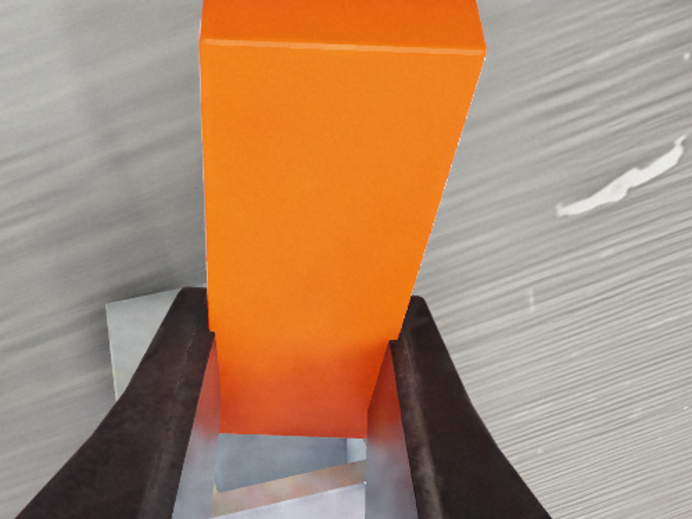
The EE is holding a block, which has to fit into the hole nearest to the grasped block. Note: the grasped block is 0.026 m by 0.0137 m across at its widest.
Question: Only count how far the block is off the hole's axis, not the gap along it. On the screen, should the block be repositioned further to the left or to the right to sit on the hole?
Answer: It should be repositioned further to the left.
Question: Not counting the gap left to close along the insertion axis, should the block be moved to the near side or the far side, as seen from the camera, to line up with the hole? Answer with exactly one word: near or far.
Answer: near
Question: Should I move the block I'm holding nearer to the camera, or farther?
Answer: I should move it nearer.
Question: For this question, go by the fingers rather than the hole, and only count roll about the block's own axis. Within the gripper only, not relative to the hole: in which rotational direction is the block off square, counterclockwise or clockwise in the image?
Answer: Counterclockwise
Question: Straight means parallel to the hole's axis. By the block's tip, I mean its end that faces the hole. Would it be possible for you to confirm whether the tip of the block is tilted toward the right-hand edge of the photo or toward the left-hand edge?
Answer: It is tilted toward the left-hand edge.
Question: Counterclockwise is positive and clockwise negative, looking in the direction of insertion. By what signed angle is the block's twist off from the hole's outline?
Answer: -14°
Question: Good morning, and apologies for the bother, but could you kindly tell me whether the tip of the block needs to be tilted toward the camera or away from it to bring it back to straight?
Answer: Toward
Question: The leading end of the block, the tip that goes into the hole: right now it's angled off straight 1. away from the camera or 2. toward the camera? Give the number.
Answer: 1
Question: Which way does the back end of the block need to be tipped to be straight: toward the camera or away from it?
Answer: The back end needs to be tipped away from the camera.
